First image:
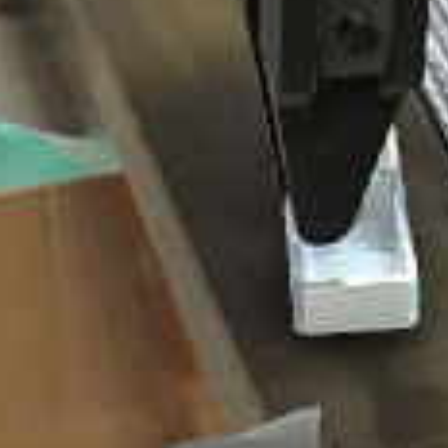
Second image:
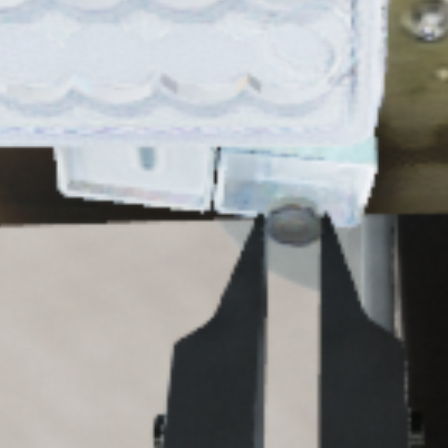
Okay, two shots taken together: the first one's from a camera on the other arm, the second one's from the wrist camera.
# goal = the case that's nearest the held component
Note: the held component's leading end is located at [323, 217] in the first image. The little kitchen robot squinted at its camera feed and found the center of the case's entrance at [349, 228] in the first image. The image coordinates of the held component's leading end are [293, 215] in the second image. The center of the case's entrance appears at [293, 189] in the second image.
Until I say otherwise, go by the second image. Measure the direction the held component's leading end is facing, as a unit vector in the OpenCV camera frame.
[-0.02, -0.76, 0.65]
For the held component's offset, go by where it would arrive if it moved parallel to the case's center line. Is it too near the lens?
No
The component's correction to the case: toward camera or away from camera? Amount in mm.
Toward camera, 4 mm.
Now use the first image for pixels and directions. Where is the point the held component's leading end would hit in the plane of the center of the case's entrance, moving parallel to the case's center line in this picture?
[323, 232]
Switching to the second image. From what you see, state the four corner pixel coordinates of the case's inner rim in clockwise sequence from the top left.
[227, 151], [369, 169], [352, 223], [221, 208]
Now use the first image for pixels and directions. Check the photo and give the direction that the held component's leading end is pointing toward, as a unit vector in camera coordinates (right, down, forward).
[-0.08, 0.88, 0.47]
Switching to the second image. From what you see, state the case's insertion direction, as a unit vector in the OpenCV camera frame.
[0.00, -0.79, 0.61]
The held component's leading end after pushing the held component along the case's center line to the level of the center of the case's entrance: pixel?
[294, 203]
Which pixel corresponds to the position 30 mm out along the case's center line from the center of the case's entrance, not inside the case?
[287, 331]
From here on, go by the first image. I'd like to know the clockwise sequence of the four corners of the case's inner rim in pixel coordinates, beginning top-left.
[293, 183], [393, 178], [409, 275], [302, 281]
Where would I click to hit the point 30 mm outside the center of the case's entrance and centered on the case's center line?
[347, 55]
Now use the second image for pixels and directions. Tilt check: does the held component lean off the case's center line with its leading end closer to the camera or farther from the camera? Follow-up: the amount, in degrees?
3° farther
